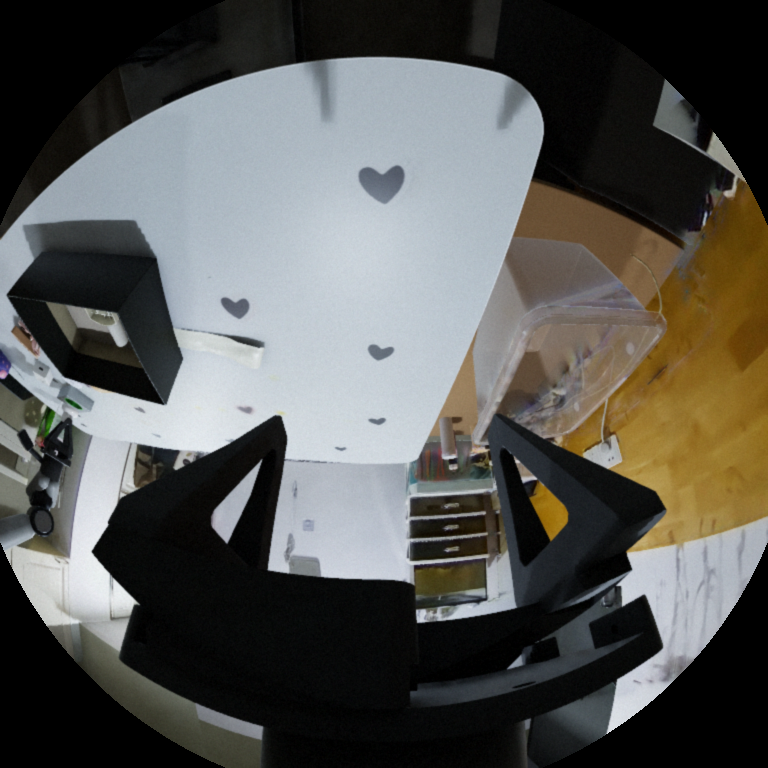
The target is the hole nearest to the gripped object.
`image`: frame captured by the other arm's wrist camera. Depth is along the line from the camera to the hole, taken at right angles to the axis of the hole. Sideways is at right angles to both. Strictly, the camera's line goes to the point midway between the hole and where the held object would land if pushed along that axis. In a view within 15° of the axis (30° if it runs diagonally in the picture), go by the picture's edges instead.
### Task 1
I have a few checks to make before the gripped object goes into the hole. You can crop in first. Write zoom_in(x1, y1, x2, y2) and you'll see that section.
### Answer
zoom_in(30, 350, 130, 450)
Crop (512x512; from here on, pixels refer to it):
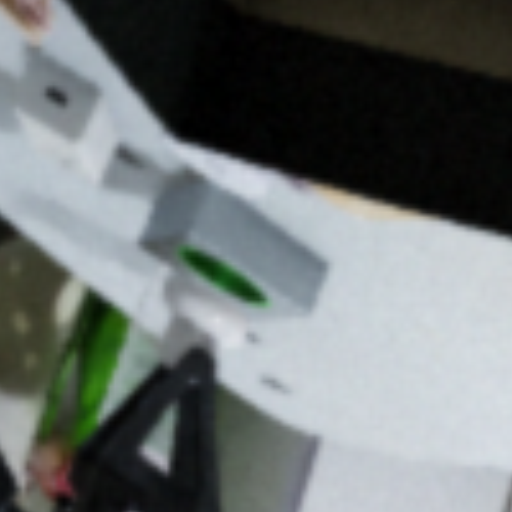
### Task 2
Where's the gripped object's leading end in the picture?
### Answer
[208, 300]
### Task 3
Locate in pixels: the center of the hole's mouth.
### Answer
[223, 277]
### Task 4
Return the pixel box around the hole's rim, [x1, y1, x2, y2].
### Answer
[181, 248, 265, 304]
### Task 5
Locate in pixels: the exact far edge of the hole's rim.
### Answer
[219, 287]
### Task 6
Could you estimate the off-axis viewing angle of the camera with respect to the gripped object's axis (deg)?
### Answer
78.9°
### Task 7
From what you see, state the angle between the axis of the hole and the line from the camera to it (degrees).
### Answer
78.2°
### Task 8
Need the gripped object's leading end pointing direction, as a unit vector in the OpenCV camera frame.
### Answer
[-0.01, -0.84, 0.54]
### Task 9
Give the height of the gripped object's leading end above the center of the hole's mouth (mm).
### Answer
13.6 mm
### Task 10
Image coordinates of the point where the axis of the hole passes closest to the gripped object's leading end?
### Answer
[212, 303]
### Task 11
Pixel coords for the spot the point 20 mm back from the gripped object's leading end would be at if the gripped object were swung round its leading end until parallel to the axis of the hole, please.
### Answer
[193, 339]
